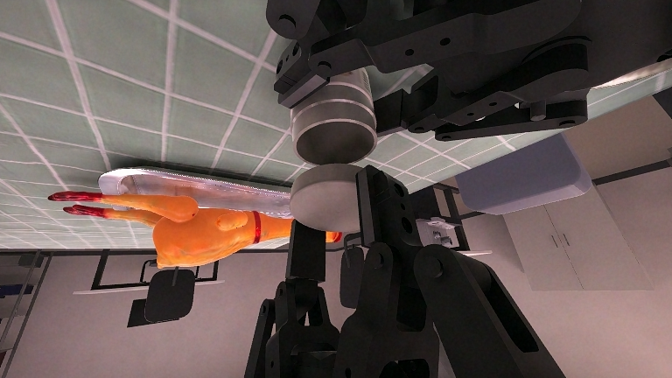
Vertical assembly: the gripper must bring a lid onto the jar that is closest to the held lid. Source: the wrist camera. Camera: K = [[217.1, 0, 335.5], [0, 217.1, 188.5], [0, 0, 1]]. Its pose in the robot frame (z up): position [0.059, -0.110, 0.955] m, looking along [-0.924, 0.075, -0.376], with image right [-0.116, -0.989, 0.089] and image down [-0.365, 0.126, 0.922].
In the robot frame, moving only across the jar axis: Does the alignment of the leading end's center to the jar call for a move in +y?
No
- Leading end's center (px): [337, 194]
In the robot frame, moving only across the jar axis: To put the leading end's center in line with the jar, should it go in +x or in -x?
+x
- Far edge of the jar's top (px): [337, 167]
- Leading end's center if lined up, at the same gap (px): [339, 183]
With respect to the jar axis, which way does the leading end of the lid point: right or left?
Right
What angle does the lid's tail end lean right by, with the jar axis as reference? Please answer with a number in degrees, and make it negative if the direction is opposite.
-5
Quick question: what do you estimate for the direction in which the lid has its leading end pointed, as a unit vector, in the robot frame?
[-0.26, -0.06, -0.96]
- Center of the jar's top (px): [335, 147]
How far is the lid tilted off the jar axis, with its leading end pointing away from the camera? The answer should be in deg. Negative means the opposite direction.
+15
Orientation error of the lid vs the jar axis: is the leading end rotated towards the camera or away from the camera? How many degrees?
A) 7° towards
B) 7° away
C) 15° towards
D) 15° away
D
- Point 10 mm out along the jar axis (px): [337, 163]
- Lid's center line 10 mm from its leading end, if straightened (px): [339, 211]
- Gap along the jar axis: 21.5 mm
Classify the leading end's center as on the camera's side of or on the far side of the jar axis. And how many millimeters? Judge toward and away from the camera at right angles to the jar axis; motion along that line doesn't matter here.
Far side, 16.3 mm
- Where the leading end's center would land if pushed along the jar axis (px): [334, 162]
